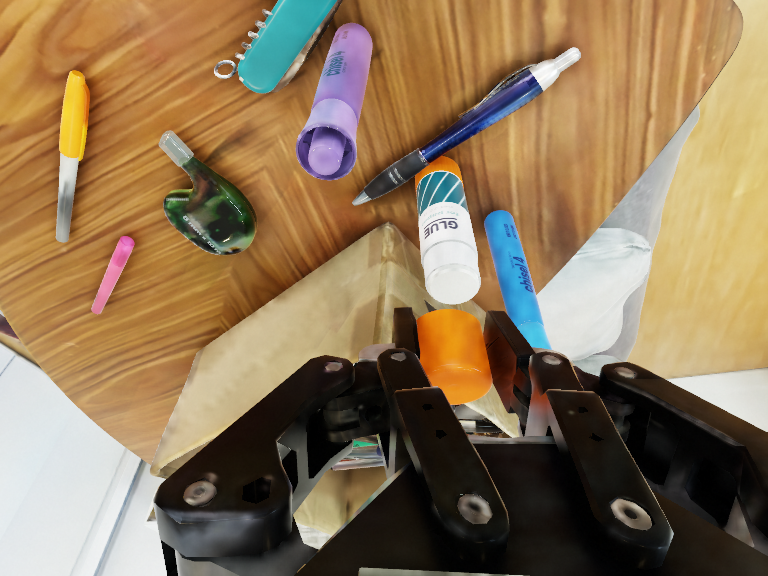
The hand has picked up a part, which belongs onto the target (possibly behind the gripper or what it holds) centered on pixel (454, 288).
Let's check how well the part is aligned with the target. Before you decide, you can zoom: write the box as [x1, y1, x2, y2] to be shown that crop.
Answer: [280, 210, 510, 440]
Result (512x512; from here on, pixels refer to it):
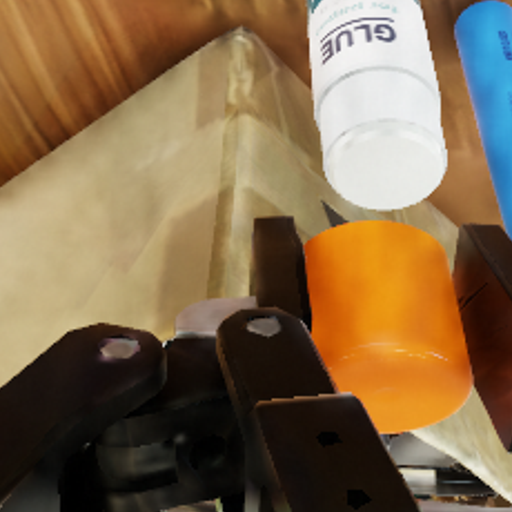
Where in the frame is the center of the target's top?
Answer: (387, 174)
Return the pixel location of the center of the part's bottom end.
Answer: (368, 269)
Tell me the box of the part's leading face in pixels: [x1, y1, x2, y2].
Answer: [290, 219, 448, 313]
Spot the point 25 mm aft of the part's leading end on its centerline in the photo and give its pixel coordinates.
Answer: (383, 395)
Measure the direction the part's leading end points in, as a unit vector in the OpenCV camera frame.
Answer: [0.01, -0.73, 0.68]
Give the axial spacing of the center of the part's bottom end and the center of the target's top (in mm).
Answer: 28.2 mm
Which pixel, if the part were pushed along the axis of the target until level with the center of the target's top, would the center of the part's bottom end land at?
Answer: (357, 159)
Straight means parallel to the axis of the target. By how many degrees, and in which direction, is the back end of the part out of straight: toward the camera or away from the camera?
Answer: 3°, away from the camera
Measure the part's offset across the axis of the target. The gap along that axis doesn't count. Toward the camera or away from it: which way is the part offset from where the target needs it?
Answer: Toward
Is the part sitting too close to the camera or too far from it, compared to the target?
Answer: Too close
